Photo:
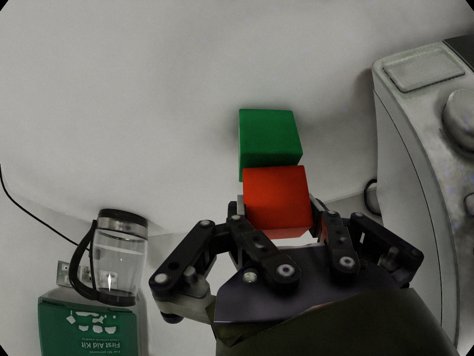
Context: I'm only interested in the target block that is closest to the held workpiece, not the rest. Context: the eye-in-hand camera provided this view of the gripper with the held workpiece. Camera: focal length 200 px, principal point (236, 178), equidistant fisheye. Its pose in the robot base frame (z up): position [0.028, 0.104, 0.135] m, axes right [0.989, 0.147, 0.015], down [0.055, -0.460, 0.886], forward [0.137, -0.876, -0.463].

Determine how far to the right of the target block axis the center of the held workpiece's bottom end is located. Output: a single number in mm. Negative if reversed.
2
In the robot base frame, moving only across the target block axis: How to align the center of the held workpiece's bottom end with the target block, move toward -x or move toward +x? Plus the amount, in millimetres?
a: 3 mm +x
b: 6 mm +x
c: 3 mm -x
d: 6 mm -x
d
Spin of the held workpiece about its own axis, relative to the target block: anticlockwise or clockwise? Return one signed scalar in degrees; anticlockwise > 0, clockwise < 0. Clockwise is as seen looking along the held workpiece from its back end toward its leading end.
7
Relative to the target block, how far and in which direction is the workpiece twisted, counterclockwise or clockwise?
It's twisted 7° counterclockwise.
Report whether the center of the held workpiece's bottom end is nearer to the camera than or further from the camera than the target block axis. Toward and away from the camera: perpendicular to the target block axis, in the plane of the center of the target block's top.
further
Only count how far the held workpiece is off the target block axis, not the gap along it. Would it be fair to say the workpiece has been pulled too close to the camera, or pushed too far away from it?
pushed
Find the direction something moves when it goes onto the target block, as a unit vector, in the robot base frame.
[0.00, 0.00, -1.00]
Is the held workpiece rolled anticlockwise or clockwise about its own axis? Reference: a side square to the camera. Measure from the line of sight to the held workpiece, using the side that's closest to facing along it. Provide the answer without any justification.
clockwise
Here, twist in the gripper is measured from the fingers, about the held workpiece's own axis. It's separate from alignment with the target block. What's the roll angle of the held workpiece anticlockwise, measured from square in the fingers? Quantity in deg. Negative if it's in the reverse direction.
5
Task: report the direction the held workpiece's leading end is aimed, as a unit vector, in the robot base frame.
[0.00, 0.02, -1.00]
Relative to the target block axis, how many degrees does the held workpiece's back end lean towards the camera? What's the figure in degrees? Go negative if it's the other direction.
-1
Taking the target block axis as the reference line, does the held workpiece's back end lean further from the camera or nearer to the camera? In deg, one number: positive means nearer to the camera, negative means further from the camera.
-1
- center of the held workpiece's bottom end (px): (272, 179)
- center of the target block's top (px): (268, 169)
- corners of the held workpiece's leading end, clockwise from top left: (242, 167), (304, 164), (294, 189), (246, 191)
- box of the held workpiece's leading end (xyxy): [242, 164, 304, 191]
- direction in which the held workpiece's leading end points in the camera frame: [-0.01, -0.89, 0.45]
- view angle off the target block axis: 61 degrees
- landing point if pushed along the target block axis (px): (271, 175)
